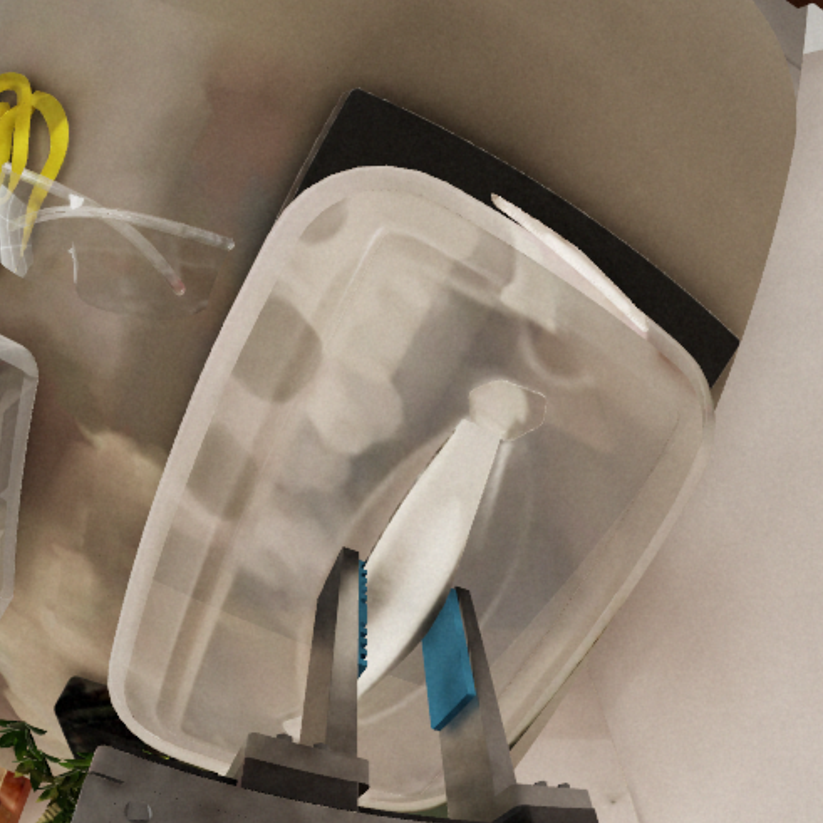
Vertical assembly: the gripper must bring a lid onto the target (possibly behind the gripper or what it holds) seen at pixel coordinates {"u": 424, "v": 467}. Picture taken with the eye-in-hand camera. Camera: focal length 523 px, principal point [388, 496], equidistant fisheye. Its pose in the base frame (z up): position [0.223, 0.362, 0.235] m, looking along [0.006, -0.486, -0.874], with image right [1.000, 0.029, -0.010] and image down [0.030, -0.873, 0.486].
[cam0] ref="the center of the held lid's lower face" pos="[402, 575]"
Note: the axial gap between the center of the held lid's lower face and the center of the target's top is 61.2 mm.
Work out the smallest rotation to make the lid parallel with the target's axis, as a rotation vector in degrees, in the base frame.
[8, -8, 0]
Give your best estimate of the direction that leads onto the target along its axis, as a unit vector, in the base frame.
[0.00, 0.00, -1.00]
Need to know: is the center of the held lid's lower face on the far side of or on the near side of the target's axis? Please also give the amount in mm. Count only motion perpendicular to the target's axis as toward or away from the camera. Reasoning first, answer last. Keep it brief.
Leading end at [402, 575], target at [424, 467]
Gap along the axis ≈ 61.2 mm
Pushed straight on, it lands at [400, 495]
Its miss has a component of 26.2 px to the far side
Scale that way ≈ 1.91 px/mm
Offset = 26.2 / 1.91 = 13.7 mm
=> far side, 13.7 mm
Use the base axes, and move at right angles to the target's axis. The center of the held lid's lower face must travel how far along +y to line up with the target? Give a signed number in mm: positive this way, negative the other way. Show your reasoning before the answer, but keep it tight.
Move right ≈ 12.0 mm, along [0.99, 0.11, 0.00]
Move to the far side ≈ -13.7 mm, along [0.11, -0.99, 0.00]
y: 12.0 × 0.11 + -13.7 × -0.99 = 14.9 mm
=> 14.9
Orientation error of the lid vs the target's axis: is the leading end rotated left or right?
left
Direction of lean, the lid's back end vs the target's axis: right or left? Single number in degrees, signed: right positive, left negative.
9
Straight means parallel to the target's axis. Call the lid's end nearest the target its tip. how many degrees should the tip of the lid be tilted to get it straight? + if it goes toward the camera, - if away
+7°
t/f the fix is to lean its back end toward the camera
false
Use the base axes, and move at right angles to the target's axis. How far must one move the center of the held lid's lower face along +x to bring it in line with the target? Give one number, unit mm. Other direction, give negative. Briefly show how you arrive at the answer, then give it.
Move right ≈ 12.0 mm, along [0.99, 0.11, 0.00]
Move to the far side ≈ -13.7 mm, along [0.11, -0.99, 0.00]
x: 12.0 × 0.99 + -13.7 × 0.11 = 10.4 mm
=> 10.4
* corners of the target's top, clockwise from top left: [353, 85], [743, 342], [460, 700], [148, 579]
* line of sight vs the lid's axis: 31 deg
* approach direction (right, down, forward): [0.01, -0.49, 0.87]
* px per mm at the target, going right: 2.2
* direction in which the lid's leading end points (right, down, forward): [-0.13, -0.36, 0.93]
